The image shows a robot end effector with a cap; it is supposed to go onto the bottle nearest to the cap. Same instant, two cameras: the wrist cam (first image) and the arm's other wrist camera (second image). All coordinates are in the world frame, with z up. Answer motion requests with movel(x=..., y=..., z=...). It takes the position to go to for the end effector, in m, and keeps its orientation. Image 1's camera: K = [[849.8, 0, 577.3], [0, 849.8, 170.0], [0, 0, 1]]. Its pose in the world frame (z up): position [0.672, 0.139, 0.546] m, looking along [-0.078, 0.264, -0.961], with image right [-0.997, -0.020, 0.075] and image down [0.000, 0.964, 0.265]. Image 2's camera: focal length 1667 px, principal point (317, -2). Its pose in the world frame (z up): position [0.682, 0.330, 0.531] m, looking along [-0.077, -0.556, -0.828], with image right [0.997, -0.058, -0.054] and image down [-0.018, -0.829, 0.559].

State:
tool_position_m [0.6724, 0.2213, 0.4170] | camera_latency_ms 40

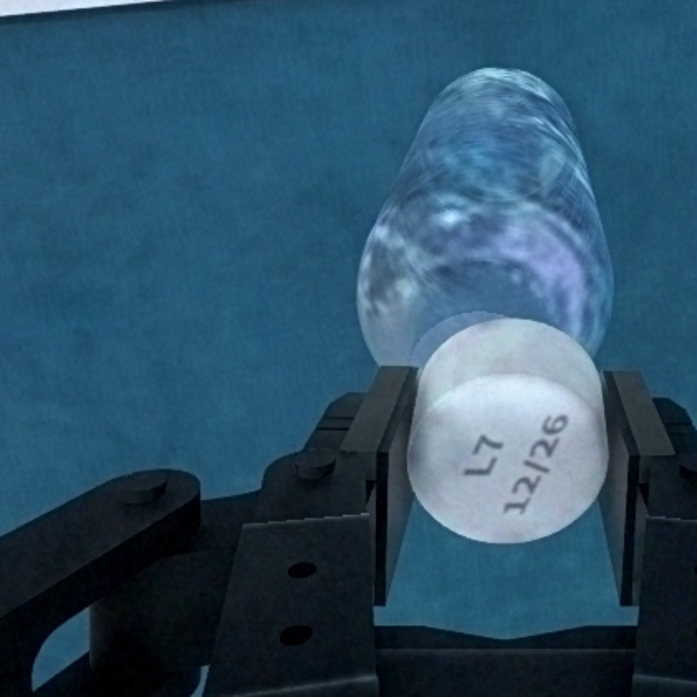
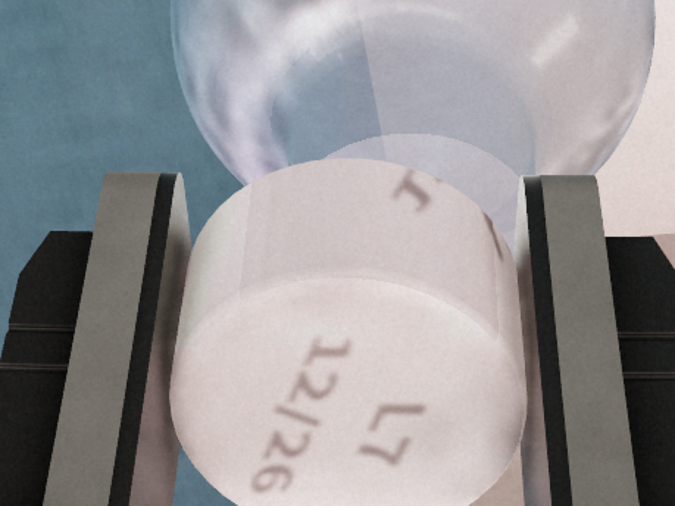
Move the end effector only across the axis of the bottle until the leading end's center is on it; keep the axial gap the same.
movel(x=0.6780, y=0.2214, z=0.4170)
